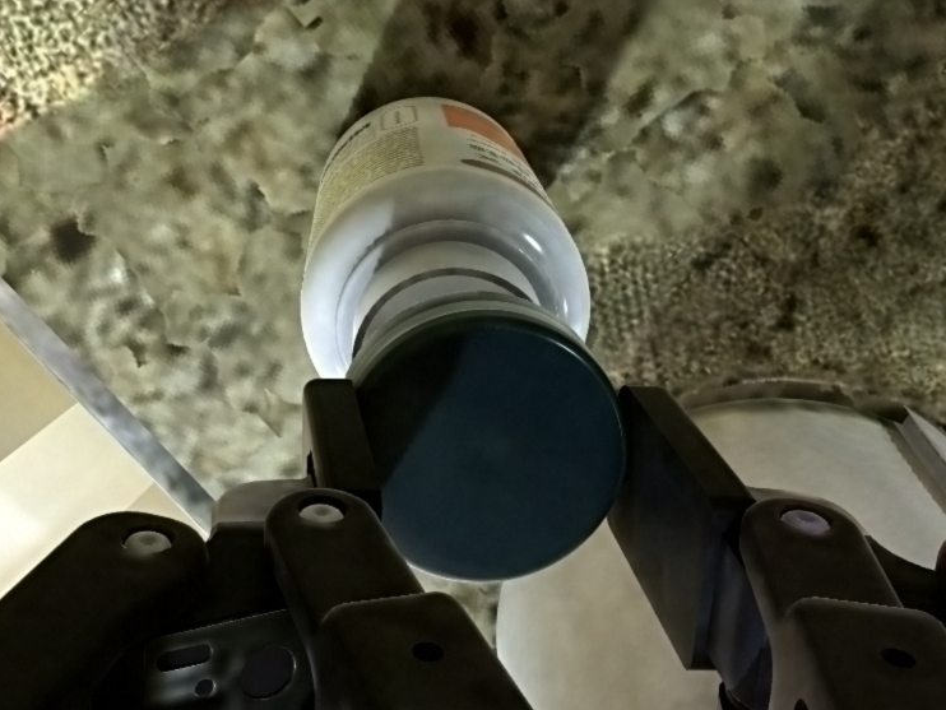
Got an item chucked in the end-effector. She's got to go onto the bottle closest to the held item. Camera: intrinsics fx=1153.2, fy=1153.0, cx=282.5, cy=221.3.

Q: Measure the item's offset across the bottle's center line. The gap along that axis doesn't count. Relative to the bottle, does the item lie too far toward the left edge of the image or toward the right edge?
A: It lies too far toward the right edge.

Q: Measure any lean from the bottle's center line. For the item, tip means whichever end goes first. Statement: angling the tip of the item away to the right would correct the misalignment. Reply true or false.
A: true

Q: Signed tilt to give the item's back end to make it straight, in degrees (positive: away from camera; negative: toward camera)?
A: +2°

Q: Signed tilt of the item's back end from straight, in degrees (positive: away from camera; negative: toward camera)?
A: -2°

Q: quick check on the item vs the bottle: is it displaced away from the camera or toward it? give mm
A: away from the camera, 5.3 mm

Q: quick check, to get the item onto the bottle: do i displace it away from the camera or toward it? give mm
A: toward the camera, 5.3 mm
